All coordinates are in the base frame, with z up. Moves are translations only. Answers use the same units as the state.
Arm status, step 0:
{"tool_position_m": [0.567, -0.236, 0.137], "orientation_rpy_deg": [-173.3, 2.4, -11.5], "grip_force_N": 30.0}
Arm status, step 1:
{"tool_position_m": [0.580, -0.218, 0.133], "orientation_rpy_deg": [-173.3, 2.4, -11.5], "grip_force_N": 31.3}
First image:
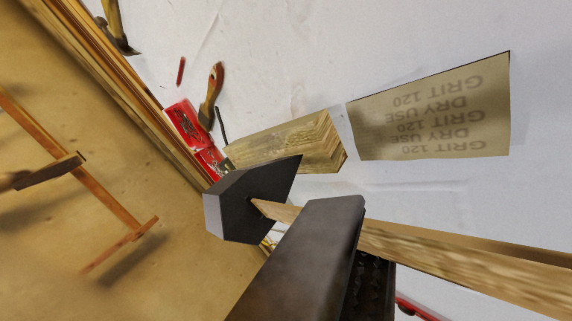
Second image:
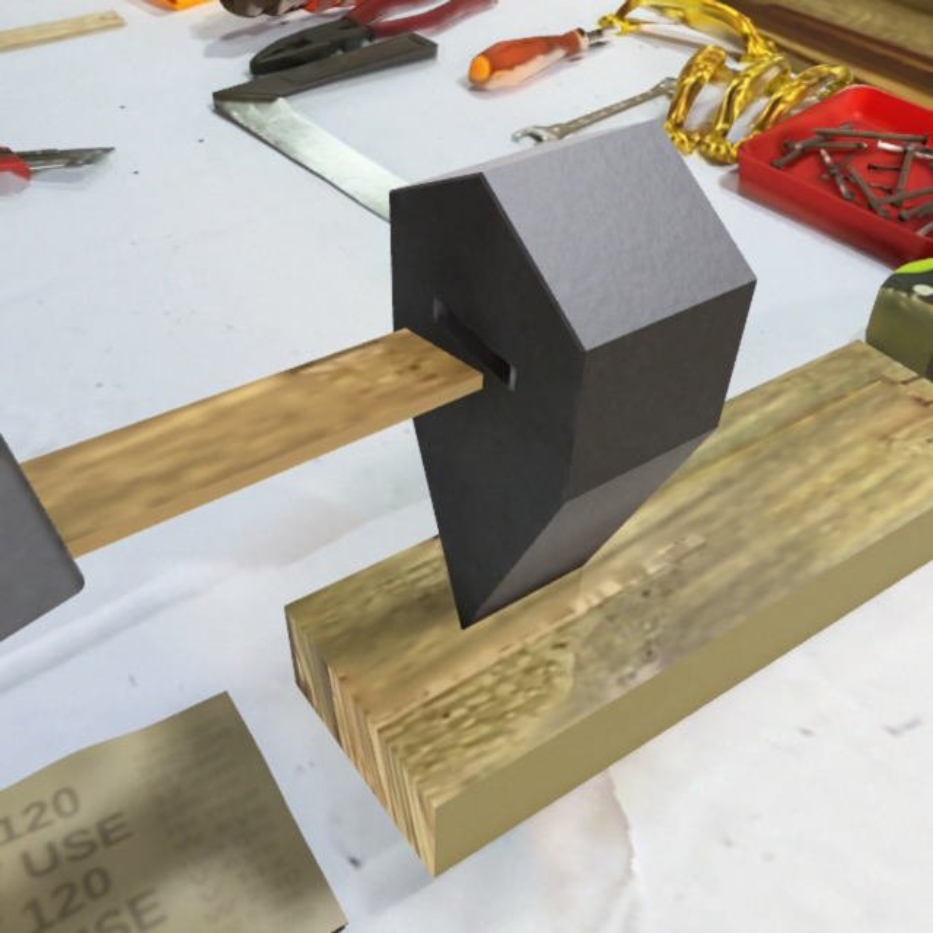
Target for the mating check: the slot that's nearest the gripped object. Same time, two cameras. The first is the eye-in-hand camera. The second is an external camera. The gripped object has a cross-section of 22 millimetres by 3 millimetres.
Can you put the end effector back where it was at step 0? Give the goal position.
[0.567, -0.236, 0.137]
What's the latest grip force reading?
31.3 N
